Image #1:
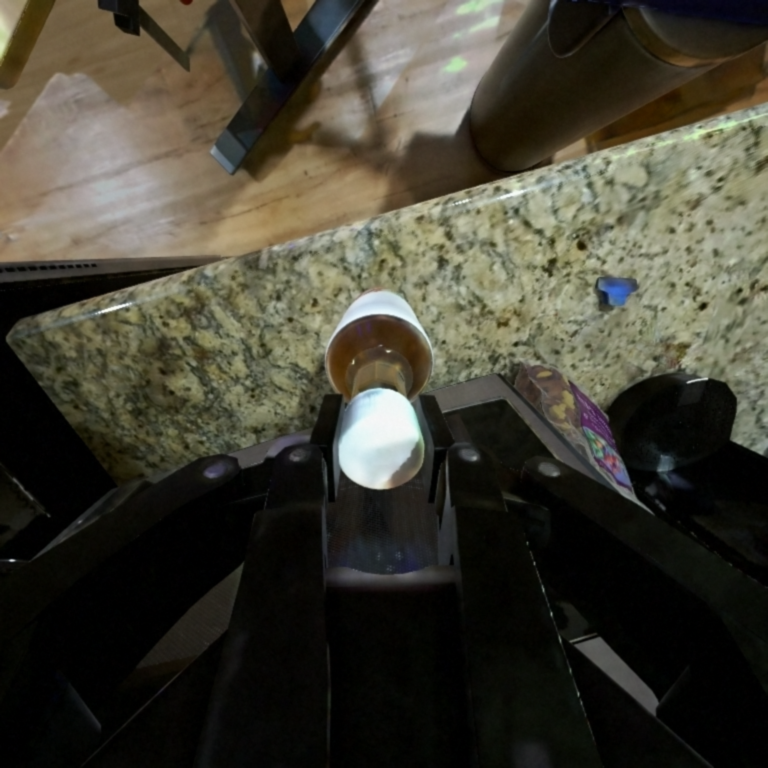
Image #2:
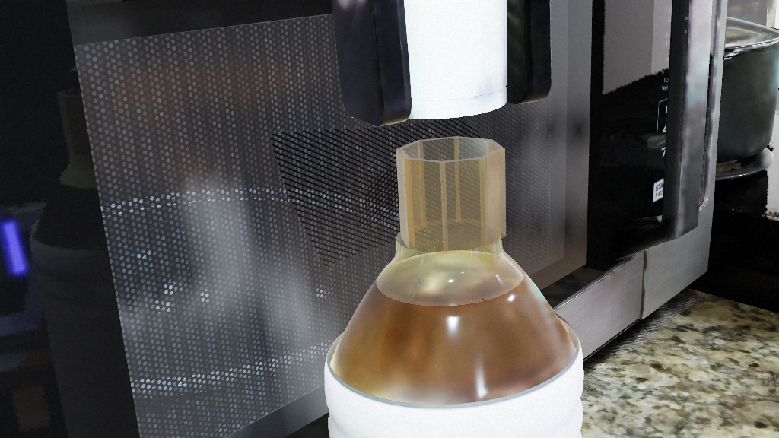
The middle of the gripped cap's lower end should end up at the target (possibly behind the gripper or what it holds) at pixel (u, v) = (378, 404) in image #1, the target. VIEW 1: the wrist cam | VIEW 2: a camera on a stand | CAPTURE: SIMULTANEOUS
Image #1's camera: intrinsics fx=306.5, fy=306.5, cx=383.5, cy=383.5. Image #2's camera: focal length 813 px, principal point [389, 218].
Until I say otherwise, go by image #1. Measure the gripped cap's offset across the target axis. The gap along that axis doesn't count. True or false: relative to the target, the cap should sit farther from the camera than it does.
False
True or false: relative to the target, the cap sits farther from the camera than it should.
True
